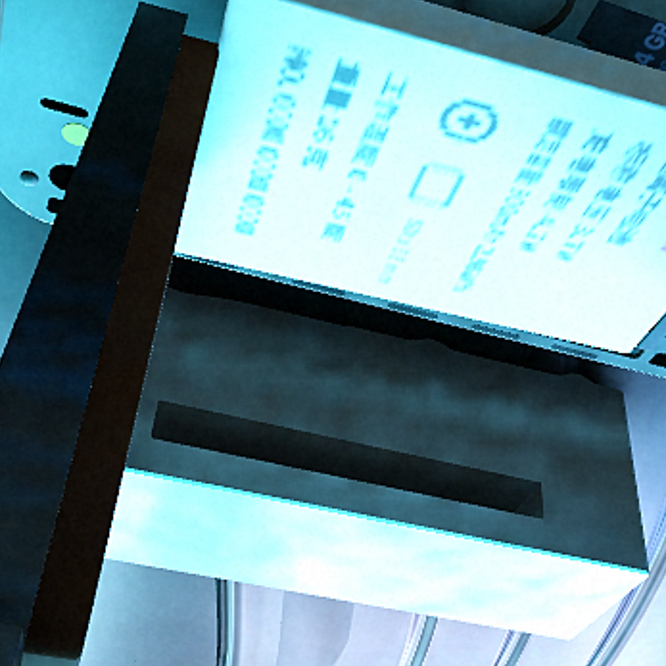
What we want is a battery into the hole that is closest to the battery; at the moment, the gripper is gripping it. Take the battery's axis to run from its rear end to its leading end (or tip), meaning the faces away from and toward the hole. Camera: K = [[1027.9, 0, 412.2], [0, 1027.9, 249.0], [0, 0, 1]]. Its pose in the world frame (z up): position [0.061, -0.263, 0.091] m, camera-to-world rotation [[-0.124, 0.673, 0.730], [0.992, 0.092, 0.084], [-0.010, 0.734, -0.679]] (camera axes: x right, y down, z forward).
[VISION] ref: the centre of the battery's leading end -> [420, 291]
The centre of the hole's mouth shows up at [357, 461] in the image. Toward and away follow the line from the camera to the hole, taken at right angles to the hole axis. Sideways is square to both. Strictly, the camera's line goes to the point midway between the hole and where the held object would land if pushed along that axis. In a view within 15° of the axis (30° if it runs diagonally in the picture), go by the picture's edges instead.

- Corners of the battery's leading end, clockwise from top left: [178, 218], [639, 325], [643, 359], [170, 252]
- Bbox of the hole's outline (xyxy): [150, 399, 543, 519]
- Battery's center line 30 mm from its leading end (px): [536, 83]
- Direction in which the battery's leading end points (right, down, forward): [-0.31, 0.60, 0.74]
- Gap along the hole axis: 34.5 mm
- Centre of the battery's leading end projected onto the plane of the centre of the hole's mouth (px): [323, 456]
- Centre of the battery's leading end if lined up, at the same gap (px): [461, 300]
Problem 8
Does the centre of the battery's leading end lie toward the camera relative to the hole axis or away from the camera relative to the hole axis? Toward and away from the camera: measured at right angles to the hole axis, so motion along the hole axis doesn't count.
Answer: Toward
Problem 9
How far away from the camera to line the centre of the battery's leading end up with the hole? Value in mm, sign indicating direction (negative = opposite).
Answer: 2.1
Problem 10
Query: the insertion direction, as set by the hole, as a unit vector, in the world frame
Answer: [0.97, -0.23, 0.00]
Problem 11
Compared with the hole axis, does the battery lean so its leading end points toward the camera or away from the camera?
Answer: Away
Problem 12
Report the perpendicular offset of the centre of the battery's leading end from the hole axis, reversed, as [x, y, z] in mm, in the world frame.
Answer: [1.1, 4.5, -0.2]
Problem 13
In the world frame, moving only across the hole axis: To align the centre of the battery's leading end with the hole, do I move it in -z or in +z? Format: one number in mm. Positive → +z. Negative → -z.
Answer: -0.2
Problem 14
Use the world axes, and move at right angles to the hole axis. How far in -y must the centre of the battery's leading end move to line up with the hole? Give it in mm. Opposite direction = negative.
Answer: -4.5
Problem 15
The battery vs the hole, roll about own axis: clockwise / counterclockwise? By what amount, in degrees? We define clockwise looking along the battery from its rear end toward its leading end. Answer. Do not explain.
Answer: 0 degrees
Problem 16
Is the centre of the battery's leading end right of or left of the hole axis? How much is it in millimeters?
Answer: Left, 4.1 mm
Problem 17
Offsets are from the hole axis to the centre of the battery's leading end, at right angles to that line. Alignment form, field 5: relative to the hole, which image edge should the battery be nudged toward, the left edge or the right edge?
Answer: Right edge
